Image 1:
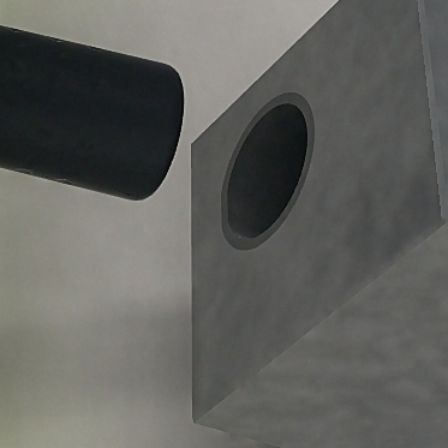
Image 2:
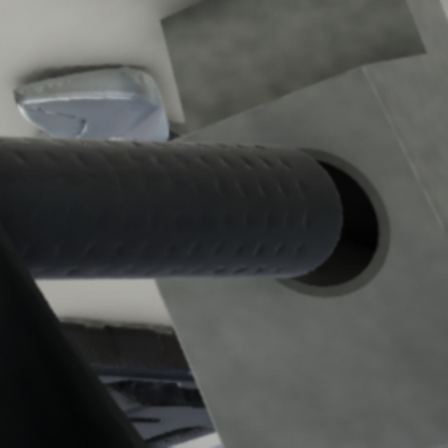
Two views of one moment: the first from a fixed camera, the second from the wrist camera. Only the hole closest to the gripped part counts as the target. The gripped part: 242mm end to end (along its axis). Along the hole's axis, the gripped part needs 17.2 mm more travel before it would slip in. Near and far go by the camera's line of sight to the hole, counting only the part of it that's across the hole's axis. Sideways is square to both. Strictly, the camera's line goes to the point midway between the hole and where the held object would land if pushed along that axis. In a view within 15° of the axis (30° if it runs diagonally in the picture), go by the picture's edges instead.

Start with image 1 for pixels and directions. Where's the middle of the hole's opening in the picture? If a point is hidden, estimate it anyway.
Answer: (265, 171)
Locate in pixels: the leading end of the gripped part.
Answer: (161, 135)
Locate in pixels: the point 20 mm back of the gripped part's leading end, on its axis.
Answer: (39, 105)
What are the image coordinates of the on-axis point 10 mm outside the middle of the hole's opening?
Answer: (213, 150)
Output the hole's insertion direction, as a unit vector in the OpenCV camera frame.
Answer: [0.77, 0.32, 0.56]
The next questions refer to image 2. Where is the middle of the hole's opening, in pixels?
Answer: (311, 222)
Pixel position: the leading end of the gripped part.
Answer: (281, 210)
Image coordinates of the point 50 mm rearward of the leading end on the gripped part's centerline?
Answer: (124, 208)
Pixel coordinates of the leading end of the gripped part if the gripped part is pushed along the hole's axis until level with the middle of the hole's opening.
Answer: (315, 196)
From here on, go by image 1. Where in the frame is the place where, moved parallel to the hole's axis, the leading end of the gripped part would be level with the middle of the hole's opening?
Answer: (251, 170)
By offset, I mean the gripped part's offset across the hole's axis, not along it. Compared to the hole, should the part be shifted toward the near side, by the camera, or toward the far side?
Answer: Toward the near side, 5 mm.
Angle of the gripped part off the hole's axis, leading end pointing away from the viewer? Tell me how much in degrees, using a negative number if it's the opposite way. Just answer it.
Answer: -6.1
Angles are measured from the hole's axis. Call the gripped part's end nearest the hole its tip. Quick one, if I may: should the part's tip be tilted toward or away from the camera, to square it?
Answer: Away
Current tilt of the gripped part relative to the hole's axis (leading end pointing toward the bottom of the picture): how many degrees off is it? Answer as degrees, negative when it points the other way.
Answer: -7.4
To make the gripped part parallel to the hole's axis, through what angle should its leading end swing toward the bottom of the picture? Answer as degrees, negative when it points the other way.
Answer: 7.4
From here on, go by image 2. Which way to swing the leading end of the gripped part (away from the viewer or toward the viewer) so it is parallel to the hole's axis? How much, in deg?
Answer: away, 0.5 deg
